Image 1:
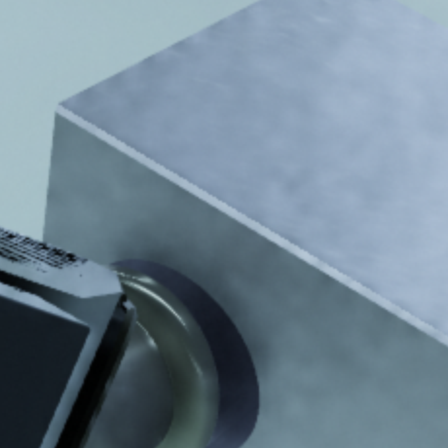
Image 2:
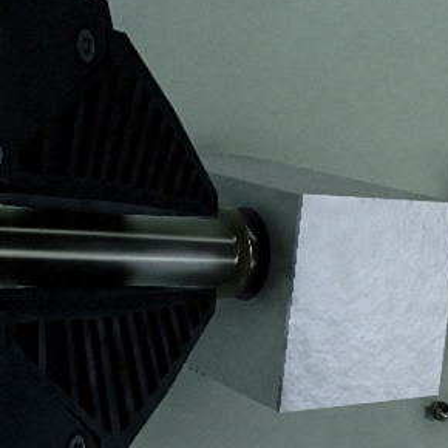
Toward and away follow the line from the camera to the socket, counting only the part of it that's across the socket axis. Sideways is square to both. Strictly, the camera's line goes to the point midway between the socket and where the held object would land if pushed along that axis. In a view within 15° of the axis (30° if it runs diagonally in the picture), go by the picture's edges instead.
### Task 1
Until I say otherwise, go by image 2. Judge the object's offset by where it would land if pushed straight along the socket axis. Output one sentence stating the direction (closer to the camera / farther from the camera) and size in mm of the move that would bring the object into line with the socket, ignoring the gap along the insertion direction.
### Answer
Move it 1.7 mm farther from the camera.
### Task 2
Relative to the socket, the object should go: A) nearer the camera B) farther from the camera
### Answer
B
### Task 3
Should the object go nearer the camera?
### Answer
No
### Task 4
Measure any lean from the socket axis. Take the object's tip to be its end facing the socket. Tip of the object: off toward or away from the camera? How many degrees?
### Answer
Away, 10.9°
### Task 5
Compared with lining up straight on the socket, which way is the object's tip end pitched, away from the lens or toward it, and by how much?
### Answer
Away from the lens, 10.9°
